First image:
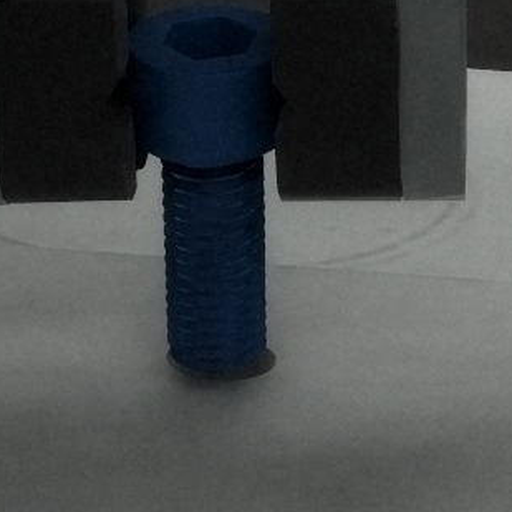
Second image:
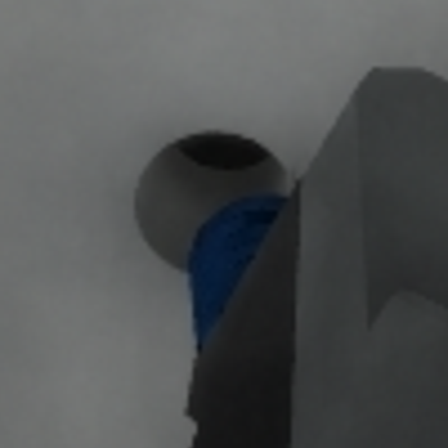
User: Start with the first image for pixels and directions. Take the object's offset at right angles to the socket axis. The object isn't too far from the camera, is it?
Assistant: No, it isn't.
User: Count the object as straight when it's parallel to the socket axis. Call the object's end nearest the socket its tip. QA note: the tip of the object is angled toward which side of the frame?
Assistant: Right
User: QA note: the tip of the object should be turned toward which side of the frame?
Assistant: Left
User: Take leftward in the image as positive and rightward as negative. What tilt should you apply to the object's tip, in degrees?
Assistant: 4°
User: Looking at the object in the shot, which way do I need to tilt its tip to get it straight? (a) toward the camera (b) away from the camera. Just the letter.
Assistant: a
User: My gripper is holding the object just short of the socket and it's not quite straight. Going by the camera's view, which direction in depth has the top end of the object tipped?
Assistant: Toward the camera
